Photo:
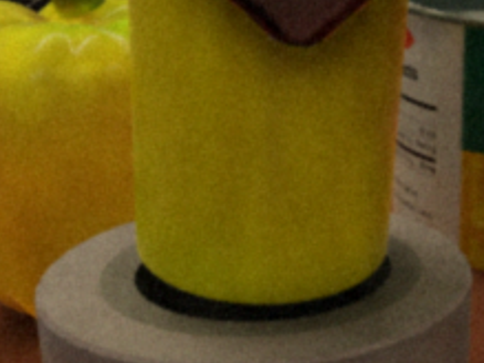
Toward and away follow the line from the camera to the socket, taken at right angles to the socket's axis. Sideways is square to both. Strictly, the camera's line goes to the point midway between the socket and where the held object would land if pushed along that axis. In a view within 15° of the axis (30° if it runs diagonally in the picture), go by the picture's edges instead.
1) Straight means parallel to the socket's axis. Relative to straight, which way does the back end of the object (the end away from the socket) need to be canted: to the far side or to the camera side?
Far side

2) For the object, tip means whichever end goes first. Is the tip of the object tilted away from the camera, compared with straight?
Yes

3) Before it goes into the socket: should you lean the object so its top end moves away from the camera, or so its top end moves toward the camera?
away

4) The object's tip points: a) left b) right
a
